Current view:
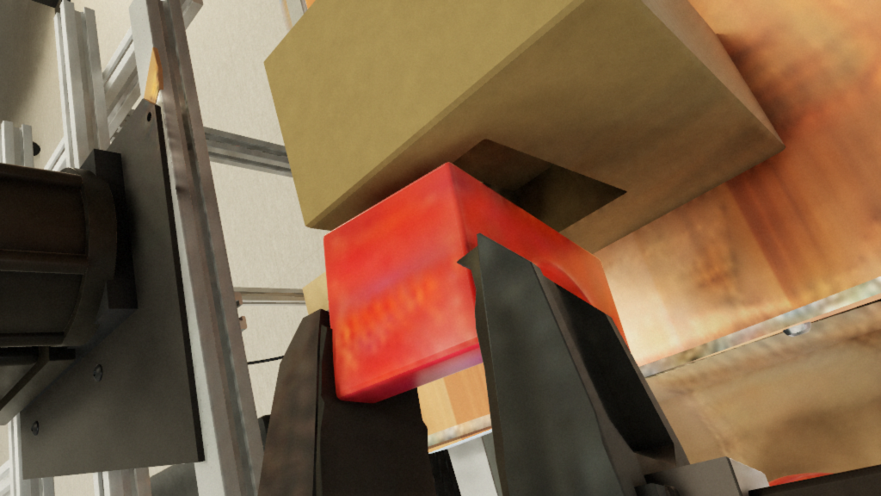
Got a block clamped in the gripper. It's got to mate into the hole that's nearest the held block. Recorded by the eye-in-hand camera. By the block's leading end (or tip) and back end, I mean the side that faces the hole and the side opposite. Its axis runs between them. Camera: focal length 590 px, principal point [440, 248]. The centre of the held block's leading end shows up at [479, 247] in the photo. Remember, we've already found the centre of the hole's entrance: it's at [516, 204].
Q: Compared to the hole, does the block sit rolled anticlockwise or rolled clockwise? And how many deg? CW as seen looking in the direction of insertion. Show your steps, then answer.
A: Across its leading end, its midline runs from [425, 273] to [539, 218]
Matched to the hole, that would run from [430, 275] to [534, 215]
So it's rolled about 7° clockwise
Final answer: clockwise, 7 deg
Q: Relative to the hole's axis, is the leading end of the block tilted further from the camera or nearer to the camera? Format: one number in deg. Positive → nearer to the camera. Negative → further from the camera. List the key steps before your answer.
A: If it were straight, the block would be seen about 70° from end-on
It's seen about 64° from end-on
Its back end leans 70 - 64 = 6° nearer to the camera, so its leading end points further from the camera
Final answer: -6
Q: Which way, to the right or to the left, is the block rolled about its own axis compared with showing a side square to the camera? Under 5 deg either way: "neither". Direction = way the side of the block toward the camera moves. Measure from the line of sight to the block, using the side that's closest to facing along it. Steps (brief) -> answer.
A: Across its leading end, its midline runs from [425, 273] to [539, 218]
Square to the camera, that would run from [411, 263] to [548, 231]
So it's rolled about 28° to the left
Final answer: left
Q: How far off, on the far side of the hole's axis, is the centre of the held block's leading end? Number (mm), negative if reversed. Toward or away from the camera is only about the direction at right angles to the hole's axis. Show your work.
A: Leading end at [479, 247], hole at [516, 204]
Gap along the axis ≈ 10.9 mm
Pushed straight in, it lands at [462, 201]
Its miss has a component of 22.2 px nearer to the camera
Scale that way ≈ 1.79 px/mm
Offset = 22.2 / 1.79 = 12.4 mm
Final answer: -12.4
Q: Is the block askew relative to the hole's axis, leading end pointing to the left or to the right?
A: right
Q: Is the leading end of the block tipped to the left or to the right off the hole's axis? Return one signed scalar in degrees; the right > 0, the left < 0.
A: 6
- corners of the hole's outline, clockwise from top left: [377, 219], [484, 138], [628, 191], [536, 245]
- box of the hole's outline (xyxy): [377, 138, 628, 245]
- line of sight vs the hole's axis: 68 deg
